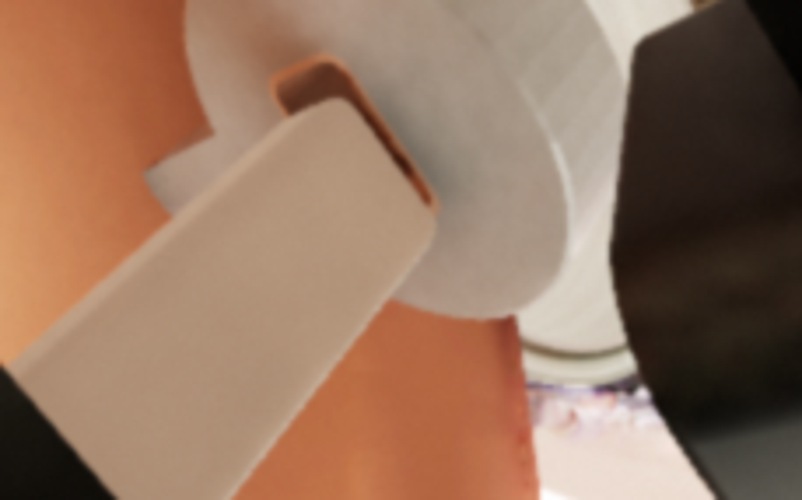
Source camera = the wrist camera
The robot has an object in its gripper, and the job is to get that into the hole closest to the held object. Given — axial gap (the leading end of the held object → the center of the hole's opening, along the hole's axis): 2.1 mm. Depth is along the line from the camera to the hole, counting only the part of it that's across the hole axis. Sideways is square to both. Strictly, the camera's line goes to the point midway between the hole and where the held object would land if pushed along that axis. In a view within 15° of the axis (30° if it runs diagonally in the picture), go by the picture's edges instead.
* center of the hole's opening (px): [349, 144]
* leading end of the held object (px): [366, 166]
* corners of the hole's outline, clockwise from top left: [266, 86], [335, 55], [440, 208], [361, 219]
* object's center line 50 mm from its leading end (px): [136, 410]
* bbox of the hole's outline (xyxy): [266, 55, 440, 219]
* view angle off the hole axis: 56.4°
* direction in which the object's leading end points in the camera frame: [0.60, -0.53, 0.60]
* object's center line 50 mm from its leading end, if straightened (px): [134, 410]
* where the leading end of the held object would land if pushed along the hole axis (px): [374, 158]
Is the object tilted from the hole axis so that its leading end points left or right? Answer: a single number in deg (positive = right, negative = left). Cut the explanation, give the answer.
-0.2
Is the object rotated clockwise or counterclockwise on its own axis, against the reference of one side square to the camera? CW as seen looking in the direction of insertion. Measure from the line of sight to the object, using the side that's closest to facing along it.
clockwise
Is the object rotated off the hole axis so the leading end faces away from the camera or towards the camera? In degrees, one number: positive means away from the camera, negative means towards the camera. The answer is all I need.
0.9
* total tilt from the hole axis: 0.9°
